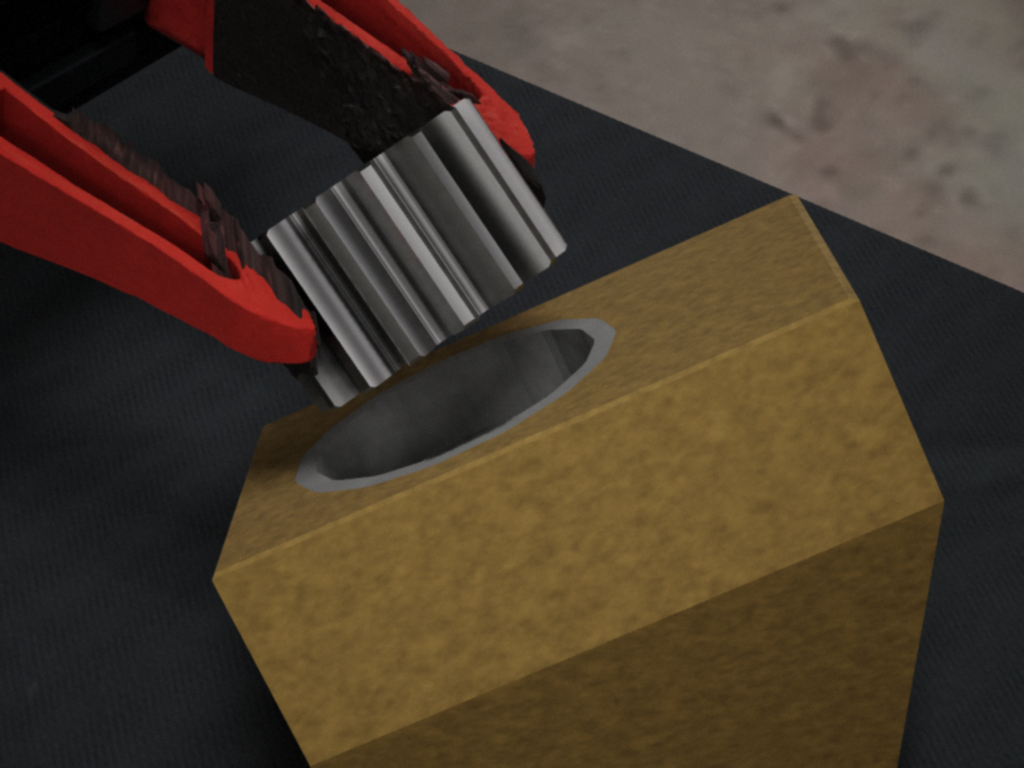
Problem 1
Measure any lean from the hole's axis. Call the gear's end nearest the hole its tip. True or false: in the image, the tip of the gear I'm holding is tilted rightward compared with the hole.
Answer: True
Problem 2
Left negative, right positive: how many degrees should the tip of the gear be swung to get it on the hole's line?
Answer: -8°
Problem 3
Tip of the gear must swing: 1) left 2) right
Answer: 1
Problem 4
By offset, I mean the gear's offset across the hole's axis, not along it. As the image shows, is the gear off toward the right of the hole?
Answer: Yes
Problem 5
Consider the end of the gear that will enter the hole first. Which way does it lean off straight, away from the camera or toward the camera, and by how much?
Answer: Toward the camera, 9°
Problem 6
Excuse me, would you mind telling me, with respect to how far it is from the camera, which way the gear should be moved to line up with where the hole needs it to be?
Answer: Farther from the camera
